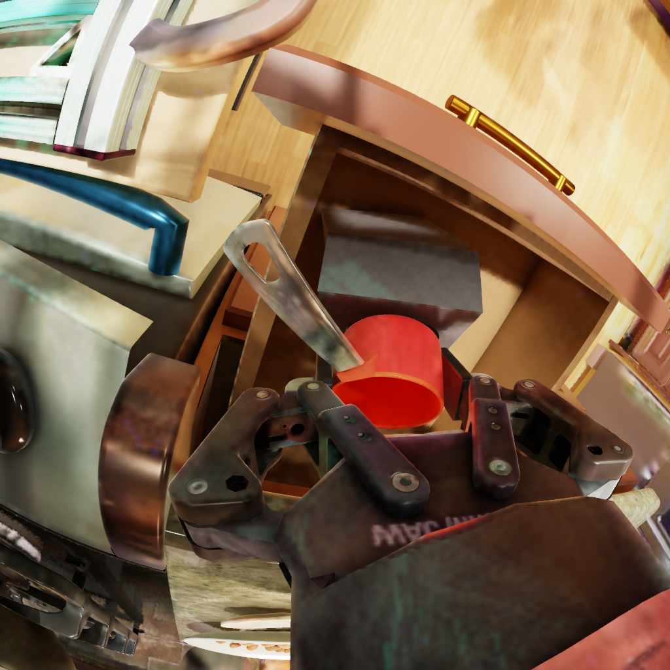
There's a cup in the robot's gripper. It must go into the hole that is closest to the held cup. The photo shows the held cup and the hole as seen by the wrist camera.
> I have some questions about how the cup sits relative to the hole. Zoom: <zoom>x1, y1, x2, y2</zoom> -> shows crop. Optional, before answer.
<zoom>290, 250, 490, 450</zoom>
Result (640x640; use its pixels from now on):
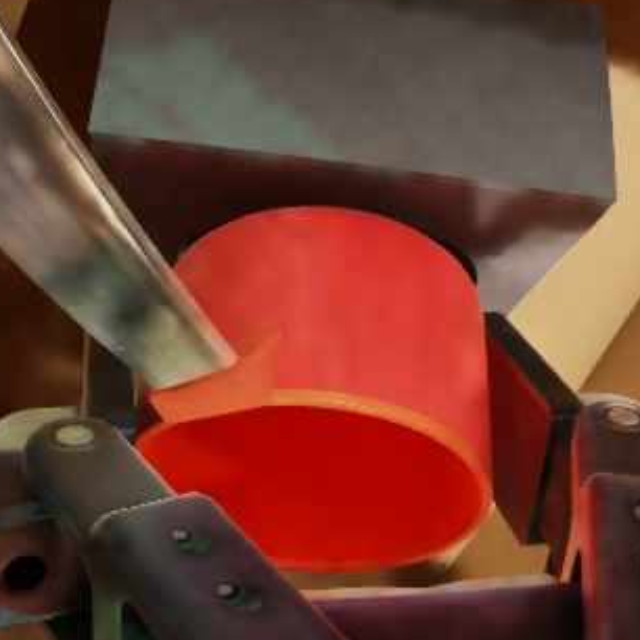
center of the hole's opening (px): (327, 274)
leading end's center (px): (323, 302)
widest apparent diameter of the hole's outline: 299 px
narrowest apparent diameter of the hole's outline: 109 px
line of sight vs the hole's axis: 69.0°
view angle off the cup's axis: 52.4°
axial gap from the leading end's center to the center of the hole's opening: 11.3 mm
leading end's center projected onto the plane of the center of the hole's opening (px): (328, 238)

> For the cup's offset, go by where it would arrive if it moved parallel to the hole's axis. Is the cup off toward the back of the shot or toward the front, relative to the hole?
Toward the front

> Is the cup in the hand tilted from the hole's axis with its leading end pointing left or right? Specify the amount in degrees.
left, 0.1°

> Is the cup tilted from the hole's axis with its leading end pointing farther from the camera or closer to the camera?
farther
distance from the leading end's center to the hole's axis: 16.7 mm
